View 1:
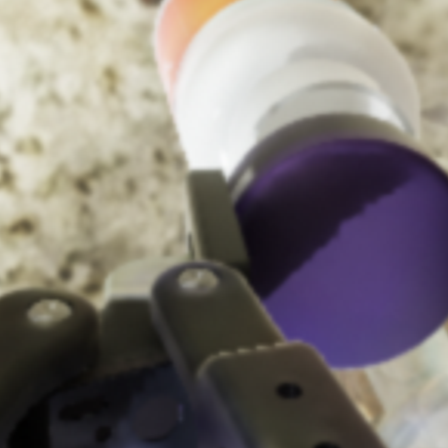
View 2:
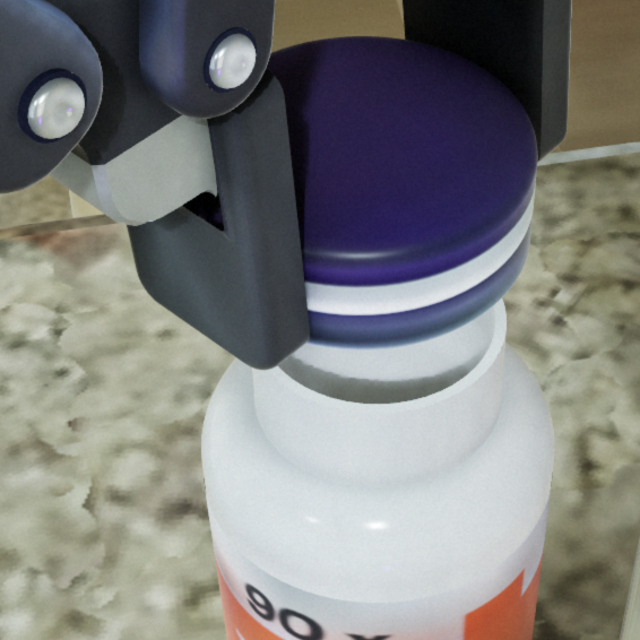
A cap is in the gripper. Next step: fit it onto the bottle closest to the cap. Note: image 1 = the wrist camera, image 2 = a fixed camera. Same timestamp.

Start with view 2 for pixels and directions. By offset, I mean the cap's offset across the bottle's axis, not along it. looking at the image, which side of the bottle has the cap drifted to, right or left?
left
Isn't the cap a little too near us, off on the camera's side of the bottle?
Yes
